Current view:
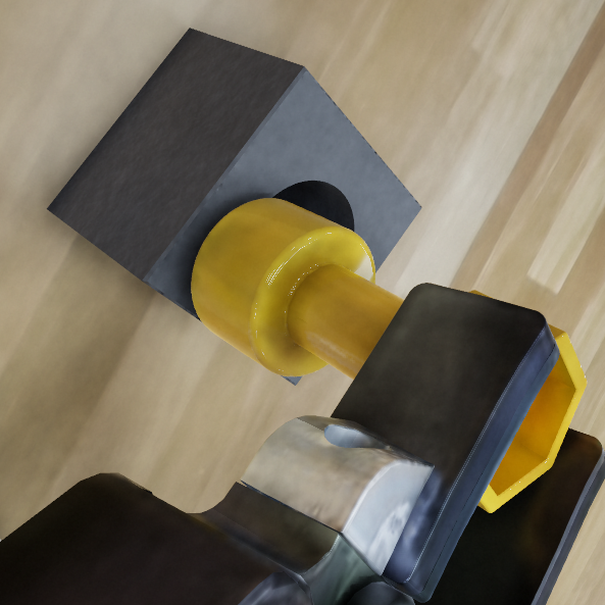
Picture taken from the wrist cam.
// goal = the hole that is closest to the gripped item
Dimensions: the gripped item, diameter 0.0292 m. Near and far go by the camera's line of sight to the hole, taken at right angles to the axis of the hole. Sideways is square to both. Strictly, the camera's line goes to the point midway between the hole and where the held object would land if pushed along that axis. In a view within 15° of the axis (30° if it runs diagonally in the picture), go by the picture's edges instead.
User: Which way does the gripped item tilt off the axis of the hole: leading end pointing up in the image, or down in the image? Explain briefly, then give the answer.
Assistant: Leading end at (253, 268)
50 mm back along its center line: (442, 376)
If it were straight, that would be at (437, 383)
The difference has a component of 8.7 px up in the image
At about 6.44 px/mm, that's 8.7 / 6.44 = 1.4 mm
Its tail end leans asin(1.4 / 50) = 2° that way, so its leading end points down in the image
=> Down
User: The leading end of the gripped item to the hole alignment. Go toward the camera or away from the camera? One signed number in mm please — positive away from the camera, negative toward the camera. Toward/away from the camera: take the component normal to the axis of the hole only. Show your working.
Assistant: Leading end at (253, 268), hole at (299, 250)
Gap along the axis ≈ 3.8 mm
Pushed straight in, it lands at (241, 261)
Its miss has a component of 43.8 px toward the camera
Scale that way ≈ 3.63 px/mm
Offset = 43.8 / 3.63 = 12.1 mm
=> 12.1
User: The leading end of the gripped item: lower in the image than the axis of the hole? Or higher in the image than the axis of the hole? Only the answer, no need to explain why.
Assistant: Lower
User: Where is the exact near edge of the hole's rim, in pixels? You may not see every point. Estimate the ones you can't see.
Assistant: (252, 220)
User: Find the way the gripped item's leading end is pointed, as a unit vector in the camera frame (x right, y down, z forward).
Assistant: [-0.67, -0.33, 0.66]
